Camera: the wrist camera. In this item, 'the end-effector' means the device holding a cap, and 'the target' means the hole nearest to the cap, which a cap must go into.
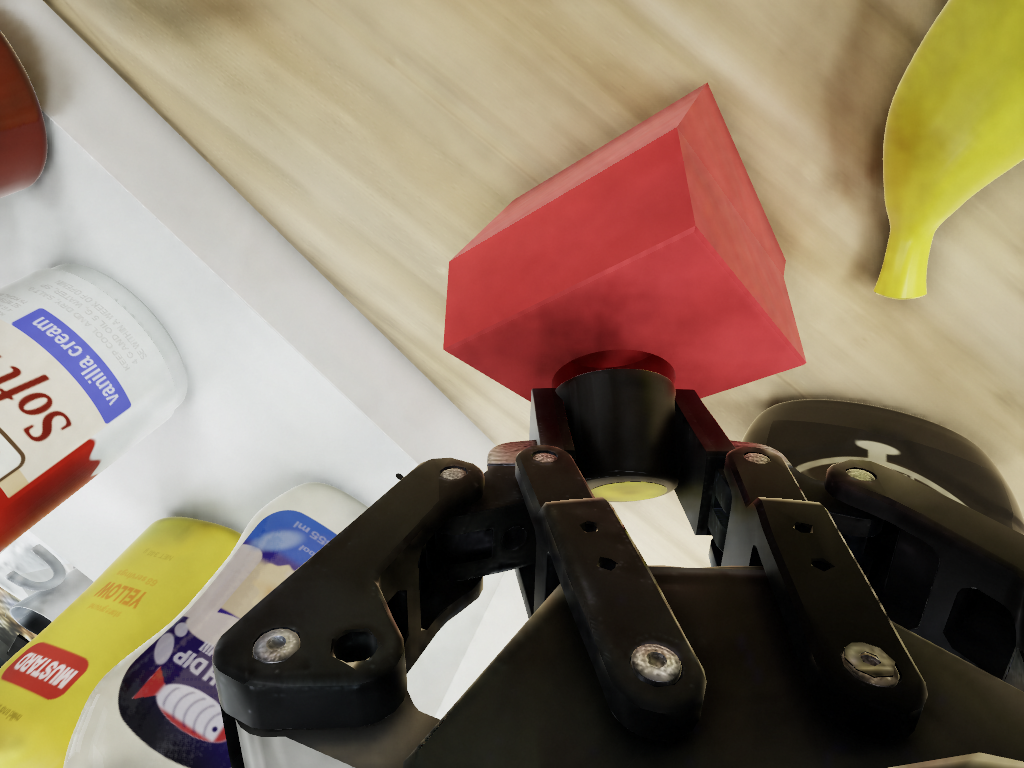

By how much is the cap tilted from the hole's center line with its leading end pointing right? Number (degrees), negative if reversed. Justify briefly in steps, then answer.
Leading end at (613, 393)
20 mm back along its center line: (618, 466)
If it were straight, that would be at (619, 463)
The difference has a component of 0.8 px left
At about 4.02 px/mm, that's 0.8 / 4.02 = 0.2 mm
Its tail end leans asin(0.2 / 20) = 1° that way, so its leading end points right
So: +1

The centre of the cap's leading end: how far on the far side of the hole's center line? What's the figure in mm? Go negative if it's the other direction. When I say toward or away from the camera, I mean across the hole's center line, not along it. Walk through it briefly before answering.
Leading end at (613, 393), hole at (612, 383)
Gap along the axis ≈ 8.2 mm
Pushed straight in, it lands at (611, 367)
Its miss has a component of 16.0 px to the near side
Scale that way ≈ 1.83 px/mm
Offset = 16.0 / 1.83 = 8.7 mm
So: -8.7

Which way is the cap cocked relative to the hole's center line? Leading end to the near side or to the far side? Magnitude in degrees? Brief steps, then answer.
Leading end at (613, 393)
20 mm back along its center line: (618, 466)
If it were straight, that would be at (619, 463)
The difference has a component of 3.4 px to the far side
At about 1.55 px/mm, that's 3.4 / 1.55 = 2.2 mm
Its tail end leans asin(2.2 / 20) = 6° that way, so its leading end points to the near side
So: Near side, 6°

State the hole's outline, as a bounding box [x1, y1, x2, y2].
[551, 349, 675, 411]

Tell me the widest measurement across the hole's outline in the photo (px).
124 px

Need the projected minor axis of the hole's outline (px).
61 px

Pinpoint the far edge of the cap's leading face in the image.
(615, 414)

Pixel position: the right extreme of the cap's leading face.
(675, 388)

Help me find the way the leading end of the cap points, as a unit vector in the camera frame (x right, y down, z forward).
[-0.01, -0.91, 0.40]
